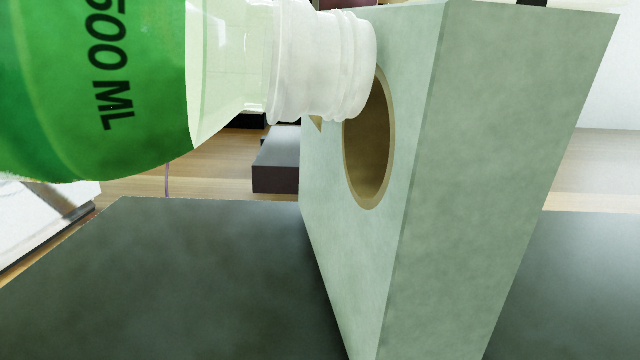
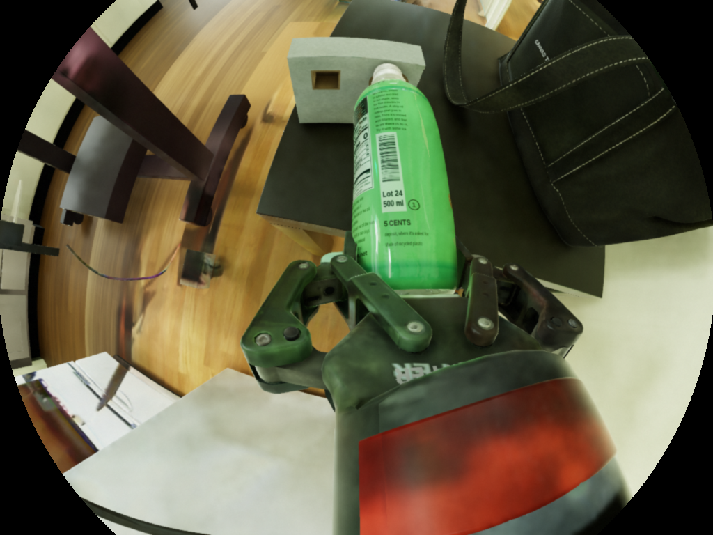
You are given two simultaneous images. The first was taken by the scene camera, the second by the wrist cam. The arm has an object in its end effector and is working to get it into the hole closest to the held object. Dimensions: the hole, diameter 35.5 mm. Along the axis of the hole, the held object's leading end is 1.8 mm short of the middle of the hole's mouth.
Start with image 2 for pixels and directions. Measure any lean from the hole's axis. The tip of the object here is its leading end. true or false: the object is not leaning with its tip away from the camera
false
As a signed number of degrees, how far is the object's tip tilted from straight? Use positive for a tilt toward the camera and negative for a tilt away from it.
-5.1°
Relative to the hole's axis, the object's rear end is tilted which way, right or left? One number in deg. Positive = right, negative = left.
+1.2
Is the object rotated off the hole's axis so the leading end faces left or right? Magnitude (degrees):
1.2 degrees left
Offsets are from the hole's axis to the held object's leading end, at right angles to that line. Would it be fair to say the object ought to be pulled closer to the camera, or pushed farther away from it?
pushed
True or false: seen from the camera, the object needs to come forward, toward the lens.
False
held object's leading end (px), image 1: (357, 71)
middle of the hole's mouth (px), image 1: (362, 137)
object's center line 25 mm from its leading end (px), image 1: (264, 58)
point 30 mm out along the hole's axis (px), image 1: (254, 138)
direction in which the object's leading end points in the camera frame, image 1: [0.96, 0.04, 0.26]
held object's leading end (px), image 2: (387, 73)
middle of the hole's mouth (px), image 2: (388, 83)
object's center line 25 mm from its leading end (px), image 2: (389, 88)
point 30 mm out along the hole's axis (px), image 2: (390, 104)
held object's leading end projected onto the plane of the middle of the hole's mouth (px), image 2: (387, 71)
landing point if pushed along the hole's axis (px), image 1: (363, 71)
